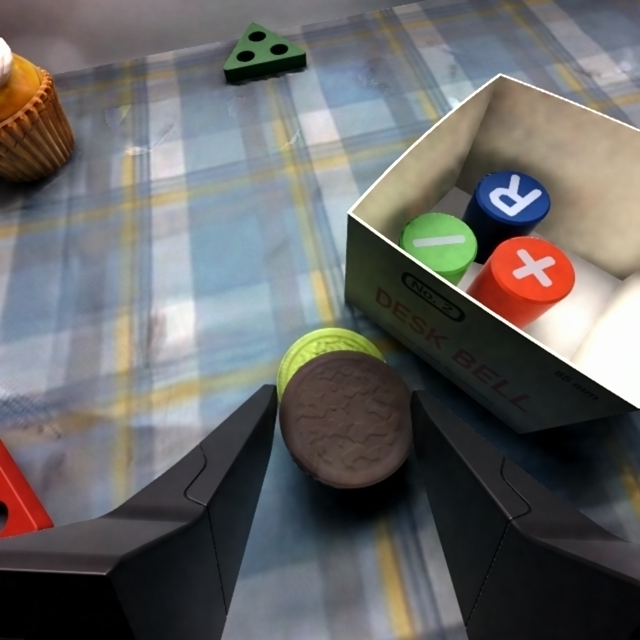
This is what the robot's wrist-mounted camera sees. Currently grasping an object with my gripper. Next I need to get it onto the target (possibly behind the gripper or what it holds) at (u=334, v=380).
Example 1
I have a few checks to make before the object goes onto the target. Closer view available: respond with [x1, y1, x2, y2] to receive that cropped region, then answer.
[140, 150, 530, 540]
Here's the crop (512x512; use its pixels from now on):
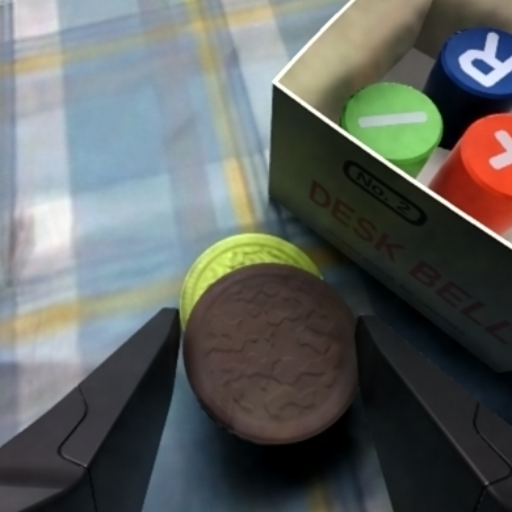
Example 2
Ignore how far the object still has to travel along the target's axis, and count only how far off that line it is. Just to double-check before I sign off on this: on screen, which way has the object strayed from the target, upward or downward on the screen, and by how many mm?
Downward, 15.2 mm
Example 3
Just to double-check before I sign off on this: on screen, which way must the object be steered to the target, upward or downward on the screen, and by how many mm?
Upward, 15.2 mm
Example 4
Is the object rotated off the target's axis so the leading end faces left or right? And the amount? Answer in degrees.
2.3 degrees left
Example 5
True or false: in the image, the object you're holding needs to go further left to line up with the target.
True
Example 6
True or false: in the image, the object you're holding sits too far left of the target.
False
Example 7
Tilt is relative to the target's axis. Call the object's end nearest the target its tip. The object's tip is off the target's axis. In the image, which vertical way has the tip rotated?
Down
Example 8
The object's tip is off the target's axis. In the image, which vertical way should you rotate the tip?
Up
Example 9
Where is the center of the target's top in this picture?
[255, 302]
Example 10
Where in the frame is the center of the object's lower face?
[271, 350]
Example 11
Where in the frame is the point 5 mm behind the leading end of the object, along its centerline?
[272, 344]
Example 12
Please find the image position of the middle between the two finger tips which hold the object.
[263, 328]
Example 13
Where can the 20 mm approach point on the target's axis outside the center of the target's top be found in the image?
[254, 283]
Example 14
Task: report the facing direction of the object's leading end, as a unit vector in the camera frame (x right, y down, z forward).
[0.01, 0.51, 0.86]
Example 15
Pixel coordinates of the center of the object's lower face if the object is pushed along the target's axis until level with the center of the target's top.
[270, 355]
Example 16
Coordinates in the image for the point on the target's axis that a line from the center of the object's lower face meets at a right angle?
[254, 293]
